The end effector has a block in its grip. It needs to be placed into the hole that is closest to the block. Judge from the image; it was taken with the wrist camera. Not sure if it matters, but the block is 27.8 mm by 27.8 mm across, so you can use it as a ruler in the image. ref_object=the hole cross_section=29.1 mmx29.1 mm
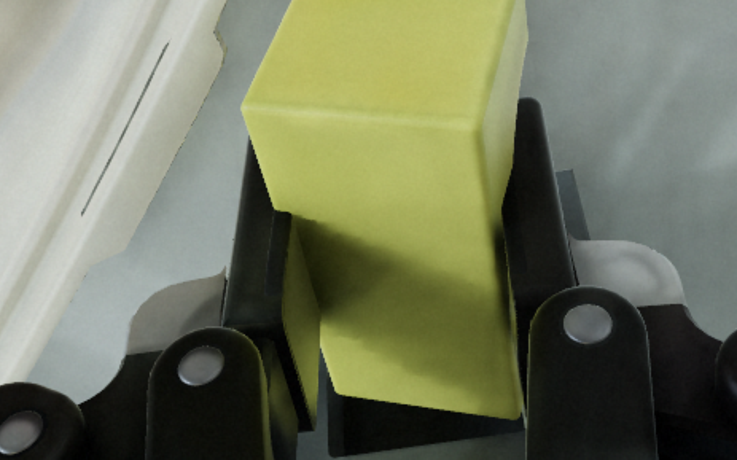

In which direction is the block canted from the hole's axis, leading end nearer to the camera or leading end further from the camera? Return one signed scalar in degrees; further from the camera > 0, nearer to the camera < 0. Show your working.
If it were straight, the block would be seen about 36° from end-on
It's seen about 35° from end-on
Its rear end leans 36 - 35 = 1° nearer to the camera, so its leading end points further from the camera
Answer: 1

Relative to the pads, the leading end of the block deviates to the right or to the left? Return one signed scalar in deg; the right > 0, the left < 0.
2

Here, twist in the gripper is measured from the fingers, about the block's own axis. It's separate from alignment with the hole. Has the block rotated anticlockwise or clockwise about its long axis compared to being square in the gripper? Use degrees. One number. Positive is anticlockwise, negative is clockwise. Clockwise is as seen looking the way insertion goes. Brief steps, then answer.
Across its leading end, its midline runs from (359, 318) to (536, 340)
Square in the fingers, that would run from (356, 340) to (536, 319)
So it's rolled about 16° clockwise
Answer: -16

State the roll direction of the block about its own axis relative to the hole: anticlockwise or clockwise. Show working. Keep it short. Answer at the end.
Across its leading end, its midline runs from (359, 318) to (536, 340)
Matched to the hole, that would run from (356, 342) to (536, 316)
So it's rolled about 18° clockwise
Answer: Clockwise

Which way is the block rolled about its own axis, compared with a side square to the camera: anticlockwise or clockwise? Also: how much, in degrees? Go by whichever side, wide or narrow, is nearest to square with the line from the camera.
Clockwise, 22 degrees

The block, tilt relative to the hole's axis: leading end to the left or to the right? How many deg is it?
0 degrees

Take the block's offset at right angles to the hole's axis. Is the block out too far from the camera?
Yes

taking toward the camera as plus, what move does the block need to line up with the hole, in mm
+1.8 mm

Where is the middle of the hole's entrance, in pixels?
(419, 359)

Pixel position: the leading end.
(445, 329)

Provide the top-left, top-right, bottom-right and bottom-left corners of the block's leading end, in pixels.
(382, 248), (550, 266), (520, 423), (334, 396)

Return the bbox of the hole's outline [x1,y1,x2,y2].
[324, 271, 528, 458]

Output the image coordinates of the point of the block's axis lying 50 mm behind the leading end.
(399, 95)

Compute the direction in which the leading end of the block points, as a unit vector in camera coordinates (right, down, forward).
[0.13, 0.73, 0.67]

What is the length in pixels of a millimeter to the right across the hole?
6.5

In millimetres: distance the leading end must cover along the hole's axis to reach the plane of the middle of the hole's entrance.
3.6 mm

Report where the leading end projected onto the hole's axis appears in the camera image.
(416, 346)

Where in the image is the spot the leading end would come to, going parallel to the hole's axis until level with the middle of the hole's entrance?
(448, 343)
